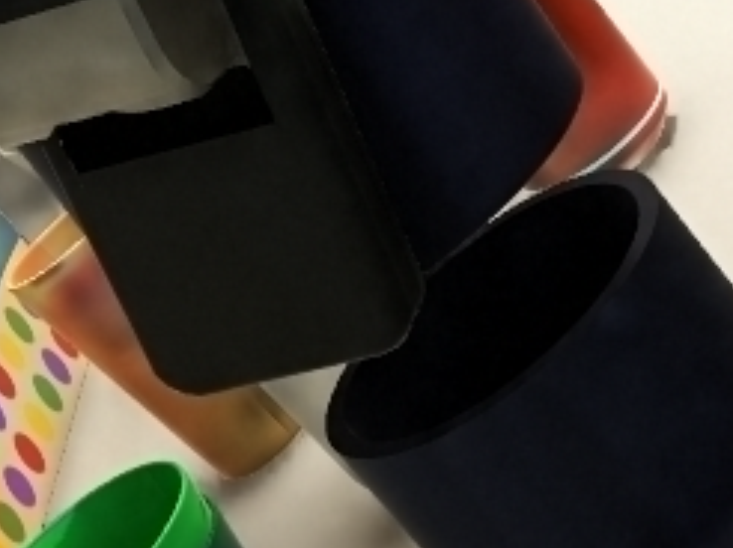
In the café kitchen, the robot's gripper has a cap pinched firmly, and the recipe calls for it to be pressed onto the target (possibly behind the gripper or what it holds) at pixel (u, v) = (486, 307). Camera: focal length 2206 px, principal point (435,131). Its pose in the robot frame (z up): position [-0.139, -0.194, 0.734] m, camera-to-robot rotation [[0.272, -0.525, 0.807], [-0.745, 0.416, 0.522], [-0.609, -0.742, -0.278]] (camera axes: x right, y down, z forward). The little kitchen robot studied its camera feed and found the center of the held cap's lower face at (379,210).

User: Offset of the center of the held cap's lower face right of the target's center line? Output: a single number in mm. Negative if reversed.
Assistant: -1.7
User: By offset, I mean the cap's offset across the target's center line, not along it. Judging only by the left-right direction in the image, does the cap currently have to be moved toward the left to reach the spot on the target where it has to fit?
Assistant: No
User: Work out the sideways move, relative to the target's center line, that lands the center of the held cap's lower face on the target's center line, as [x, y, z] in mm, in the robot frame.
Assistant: [0.6, -1.7, 0.0]
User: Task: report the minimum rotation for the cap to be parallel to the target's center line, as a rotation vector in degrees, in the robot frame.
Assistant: [-3, -2, 0]
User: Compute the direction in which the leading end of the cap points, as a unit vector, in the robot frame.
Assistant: [-0.03, 0.06, -1.00]
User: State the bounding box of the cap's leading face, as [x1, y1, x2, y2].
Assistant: [179, 61, 588, 375]
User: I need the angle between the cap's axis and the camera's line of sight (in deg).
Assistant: 73°
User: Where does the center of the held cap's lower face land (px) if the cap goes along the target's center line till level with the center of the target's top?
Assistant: (470,318)
